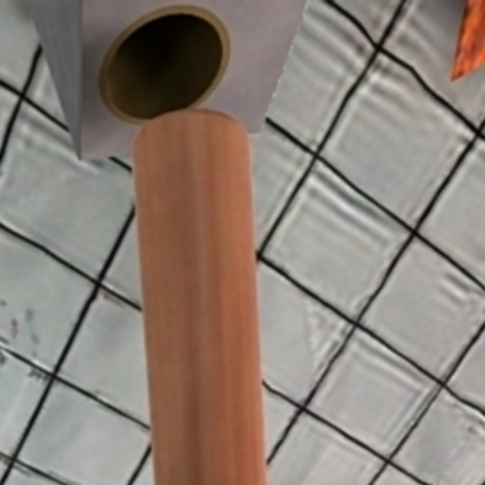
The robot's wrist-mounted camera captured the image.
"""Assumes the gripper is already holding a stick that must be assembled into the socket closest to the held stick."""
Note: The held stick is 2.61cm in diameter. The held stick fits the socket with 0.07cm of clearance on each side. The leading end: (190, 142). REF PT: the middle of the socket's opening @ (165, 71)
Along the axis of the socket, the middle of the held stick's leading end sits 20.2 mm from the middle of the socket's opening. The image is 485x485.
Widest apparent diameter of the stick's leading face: 119 px
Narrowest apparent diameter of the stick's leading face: 68 px
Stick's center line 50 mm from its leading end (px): (204, 374)
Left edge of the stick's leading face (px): (132, 151)
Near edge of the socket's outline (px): (148, 21)
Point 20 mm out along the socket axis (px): (192, 152)
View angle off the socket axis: 51 degrees
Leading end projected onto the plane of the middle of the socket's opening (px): (162, 57)

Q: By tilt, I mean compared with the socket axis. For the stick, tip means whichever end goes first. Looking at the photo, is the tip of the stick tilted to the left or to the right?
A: To the right.

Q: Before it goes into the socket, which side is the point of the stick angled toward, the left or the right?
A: It's angled toward the right.

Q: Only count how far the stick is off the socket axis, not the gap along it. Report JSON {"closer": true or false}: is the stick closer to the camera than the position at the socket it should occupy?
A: {"closer": true}

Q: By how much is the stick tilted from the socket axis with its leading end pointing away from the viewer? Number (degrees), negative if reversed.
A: -5

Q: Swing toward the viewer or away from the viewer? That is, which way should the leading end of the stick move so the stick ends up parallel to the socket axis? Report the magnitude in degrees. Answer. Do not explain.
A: Away, 5 degrees
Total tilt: 16 degrees
